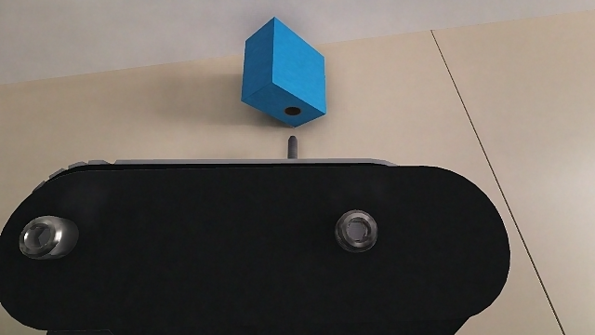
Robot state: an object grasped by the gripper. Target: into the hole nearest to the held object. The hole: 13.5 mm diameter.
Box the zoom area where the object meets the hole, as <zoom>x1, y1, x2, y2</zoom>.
<zoom>230, 80, 330, 180</zoom>
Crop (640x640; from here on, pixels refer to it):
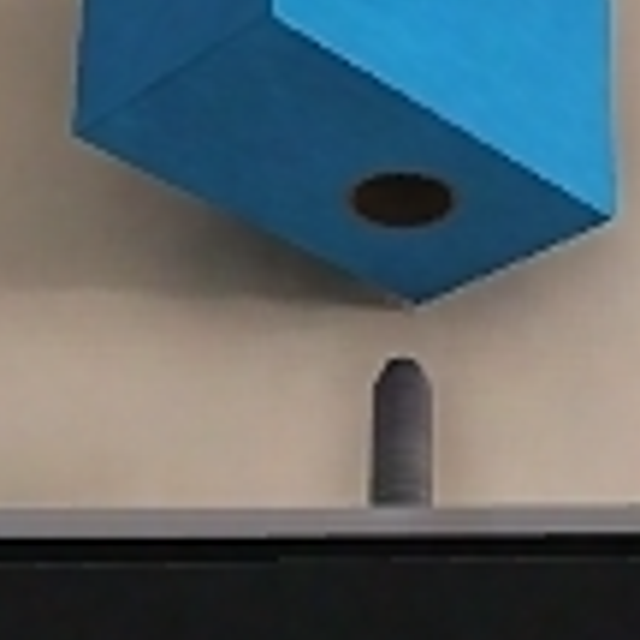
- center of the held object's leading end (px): [402, 367]
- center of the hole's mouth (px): [402, 200]
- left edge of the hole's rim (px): [351, 200]
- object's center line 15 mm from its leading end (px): [401, 461]
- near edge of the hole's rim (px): [402, 174]
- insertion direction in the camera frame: [0.00, -0.94, 0.33]
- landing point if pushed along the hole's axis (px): [403, 211]
